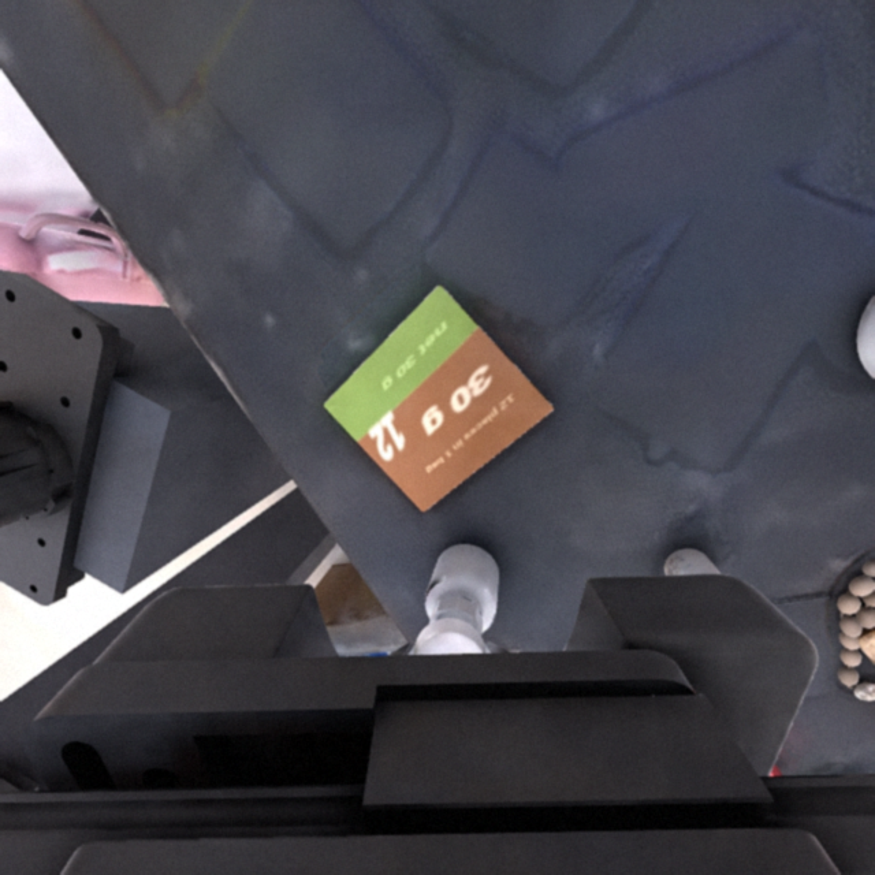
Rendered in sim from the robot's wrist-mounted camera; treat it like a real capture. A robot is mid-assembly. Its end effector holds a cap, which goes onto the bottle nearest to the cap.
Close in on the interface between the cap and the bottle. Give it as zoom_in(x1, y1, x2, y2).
zoom_in(360, 570, 510, 720)
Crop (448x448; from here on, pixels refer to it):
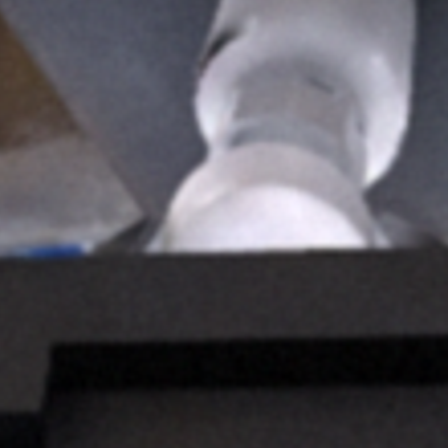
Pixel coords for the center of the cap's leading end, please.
[268, 241]
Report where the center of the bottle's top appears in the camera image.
[284, 178]
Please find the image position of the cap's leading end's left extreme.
[164, 220]
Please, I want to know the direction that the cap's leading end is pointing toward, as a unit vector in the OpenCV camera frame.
[0.02, -0.04, 1.00]
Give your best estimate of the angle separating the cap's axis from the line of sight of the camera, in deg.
31 degrees
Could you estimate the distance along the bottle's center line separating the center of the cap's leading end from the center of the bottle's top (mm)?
11.6 mm
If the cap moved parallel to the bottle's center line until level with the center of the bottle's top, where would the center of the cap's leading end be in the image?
[281, 175]
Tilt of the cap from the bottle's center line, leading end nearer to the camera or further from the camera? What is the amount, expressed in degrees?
further, 14 degrees
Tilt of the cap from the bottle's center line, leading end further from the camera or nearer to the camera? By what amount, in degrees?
further, 14 degrees
